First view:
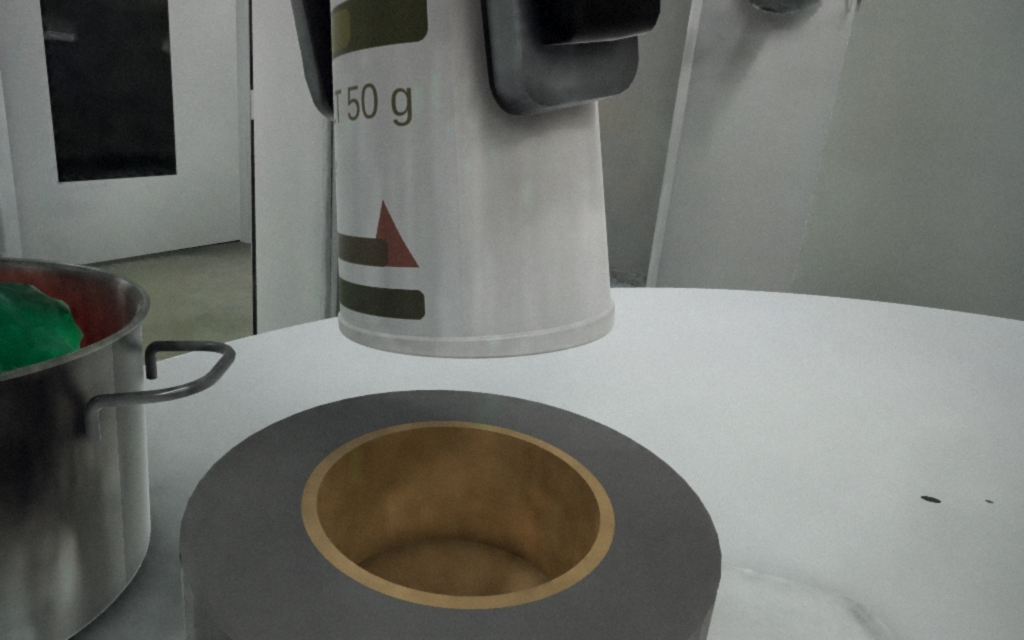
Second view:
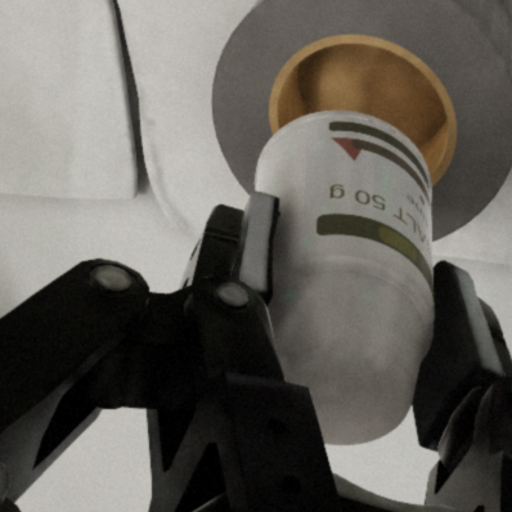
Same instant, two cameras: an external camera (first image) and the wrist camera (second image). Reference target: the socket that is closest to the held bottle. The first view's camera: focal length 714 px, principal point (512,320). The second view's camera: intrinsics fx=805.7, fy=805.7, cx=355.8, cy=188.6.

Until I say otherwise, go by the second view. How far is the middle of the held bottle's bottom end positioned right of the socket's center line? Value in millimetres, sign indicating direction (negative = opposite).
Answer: 0.4

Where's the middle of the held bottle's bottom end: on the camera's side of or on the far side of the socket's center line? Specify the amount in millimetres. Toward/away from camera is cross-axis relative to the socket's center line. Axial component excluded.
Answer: far side, 0.9 mm

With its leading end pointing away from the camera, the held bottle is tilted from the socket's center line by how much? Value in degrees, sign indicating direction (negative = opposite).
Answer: -1

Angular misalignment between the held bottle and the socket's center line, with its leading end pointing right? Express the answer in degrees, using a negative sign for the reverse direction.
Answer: -8

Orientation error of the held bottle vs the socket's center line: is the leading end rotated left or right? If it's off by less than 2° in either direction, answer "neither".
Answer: left
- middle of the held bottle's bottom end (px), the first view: (477,320)
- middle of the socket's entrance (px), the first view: (460,495)
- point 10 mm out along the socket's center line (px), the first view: (465,444)
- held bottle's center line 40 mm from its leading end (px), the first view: (472,58)
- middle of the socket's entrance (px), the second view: (361,126)
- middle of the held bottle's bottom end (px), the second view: (343,187)
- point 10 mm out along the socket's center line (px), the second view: (356,142)
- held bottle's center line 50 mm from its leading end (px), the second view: (337,328)
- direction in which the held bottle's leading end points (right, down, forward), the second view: [0.01, -0.57, 0.82]
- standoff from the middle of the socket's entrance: 31.9 mm
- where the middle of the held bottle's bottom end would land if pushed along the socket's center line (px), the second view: (362,129)
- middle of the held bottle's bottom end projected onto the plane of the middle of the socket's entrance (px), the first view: (462,492)

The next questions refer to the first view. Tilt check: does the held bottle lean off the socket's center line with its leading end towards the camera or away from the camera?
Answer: towards

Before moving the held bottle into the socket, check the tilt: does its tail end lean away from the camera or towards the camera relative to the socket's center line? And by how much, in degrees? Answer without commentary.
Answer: away, 6°
